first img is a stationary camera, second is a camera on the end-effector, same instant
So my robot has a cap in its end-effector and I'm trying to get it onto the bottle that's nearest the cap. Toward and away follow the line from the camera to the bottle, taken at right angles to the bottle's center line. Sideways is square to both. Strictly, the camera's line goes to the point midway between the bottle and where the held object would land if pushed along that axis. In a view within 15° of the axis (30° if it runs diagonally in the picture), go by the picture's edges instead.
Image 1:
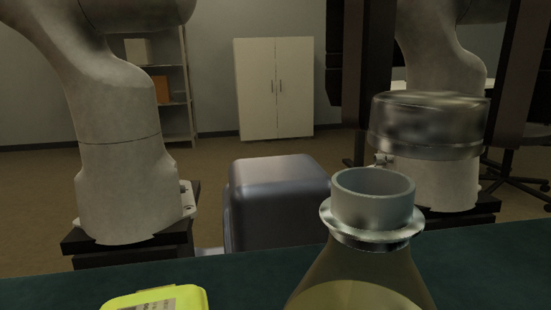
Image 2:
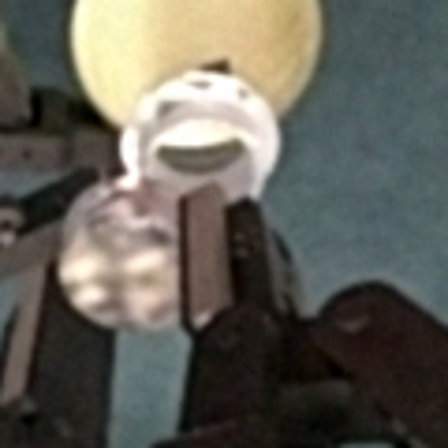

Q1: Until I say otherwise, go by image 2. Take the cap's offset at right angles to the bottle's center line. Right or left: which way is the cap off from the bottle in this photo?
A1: It's off to the left.
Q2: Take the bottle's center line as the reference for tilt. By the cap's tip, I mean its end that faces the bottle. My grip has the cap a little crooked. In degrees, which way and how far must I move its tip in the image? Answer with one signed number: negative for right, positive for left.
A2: 2°
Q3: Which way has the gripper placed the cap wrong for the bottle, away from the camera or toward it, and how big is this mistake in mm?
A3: Away from the camera, 4.4 mm.
